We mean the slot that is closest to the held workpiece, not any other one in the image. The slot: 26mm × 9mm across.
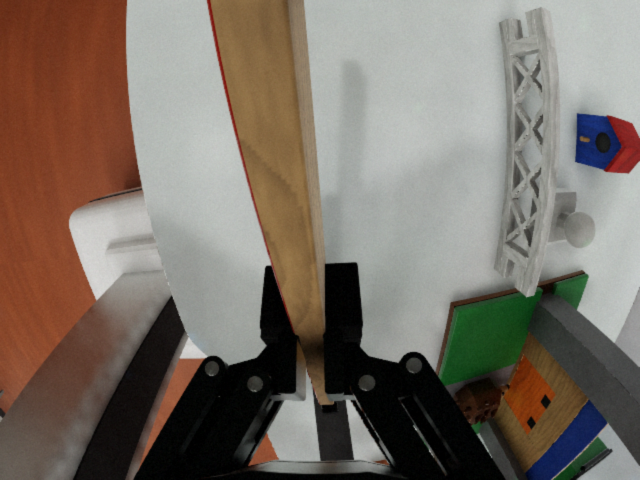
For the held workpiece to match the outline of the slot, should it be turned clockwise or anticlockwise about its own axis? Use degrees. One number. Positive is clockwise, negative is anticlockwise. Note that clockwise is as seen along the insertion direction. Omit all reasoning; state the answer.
-6
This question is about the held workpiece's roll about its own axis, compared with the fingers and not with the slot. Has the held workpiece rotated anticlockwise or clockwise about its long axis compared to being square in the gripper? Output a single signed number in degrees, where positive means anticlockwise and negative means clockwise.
-1
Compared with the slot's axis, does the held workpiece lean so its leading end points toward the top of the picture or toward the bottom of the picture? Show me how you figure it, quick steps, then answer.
Leading end at [326, 381]
50 mm back along its center line: [319, 343]
If it were straight, that would be at [322, 350]
The difference has a component of 8.0 px toward the top of the picture
At about 2.79 px/mm, that's 8.0 / 2.79 = 2.9 mm
Its tail end leans asin(2.9 / 50) = 3° that way, so its leading end points toward the bottom of the picture
=> Down
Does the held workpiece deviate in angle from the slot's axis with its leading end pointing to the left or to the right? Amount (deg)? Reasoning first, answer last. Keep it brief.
Leading end at [326, 381]
50 mm back along its center line: [319, 343]
If it were straight, that would be at [322, 350]
The difference has a component of 3.2 px to the left
At about 3.01 px/mm, that's 3.2 / 3.01 = 1.1 mm
Its tail end leans asin(1.1 / 50) = 1° that way, so its leading end points to the right
=> Right, 1 deg
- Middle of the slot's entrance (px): [327, 390]
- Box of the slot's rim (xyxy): [317, 368, 338, 413]
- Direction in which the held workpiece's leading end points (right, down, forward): [0.06, 0.68, 0.73]
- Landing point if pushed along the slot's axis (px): [327, 390]
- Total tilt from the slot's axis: 4 deg
